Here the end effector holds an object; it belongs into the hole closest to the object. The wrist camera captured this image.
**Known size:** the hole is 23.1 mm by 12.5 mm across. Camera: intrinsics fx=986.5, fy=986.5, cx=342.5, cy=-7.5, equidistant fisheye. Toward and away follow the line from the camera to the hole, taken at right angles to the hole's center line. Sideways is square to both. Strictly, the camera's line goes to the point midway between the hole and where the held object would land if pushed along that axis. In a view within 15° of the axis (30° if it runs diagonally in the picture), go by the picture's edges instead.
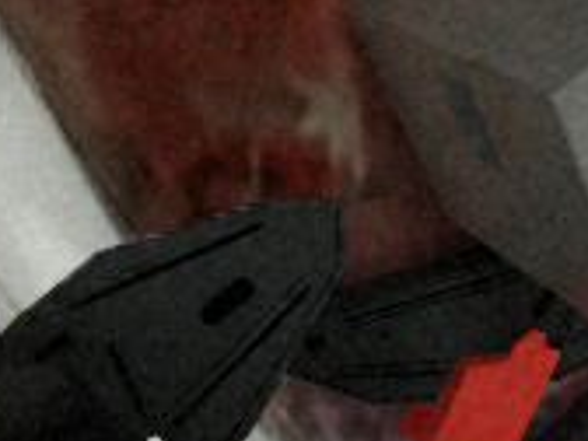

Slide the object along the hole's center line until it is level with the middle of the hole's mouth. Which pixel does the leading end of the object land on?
[459, 118]

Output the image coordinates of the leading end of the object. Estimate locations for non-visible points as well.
[334, 205]

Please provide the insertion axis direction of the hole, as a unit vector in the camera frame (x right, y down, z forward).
[0.81, -0.51, 0.28]

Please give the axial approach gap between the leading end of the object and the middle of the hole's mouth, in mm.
31.5

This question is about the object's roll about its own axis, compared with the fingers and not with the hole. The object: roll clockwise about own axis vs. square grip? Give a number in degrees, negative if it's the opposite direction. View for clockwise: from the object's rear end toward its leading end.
-20

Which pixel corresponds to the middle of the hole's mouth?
[470, 121]

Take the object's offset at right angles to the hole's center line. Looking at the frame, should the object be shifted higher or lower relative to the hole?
Lower

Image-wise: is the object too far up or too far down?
Too far up

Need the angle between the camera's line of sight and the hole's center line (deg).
72

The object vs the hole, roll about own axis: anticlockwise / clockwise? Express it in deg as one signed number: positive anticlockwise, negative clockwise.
21

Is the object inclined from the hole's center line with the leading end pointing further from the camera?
yes

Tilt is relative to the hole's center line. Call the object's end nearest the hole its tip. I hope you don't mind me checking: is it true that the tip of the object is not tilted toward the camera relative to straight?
Yes

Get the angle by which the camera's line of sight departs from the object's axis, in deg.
73

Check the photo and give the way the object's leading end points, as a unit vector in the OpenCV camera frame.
[0.71, -0.57, 0.42]

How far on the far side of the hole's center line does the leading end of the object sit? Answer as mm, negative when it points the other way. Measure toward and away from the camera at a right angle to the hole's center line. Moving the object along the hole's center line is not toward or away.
4.4
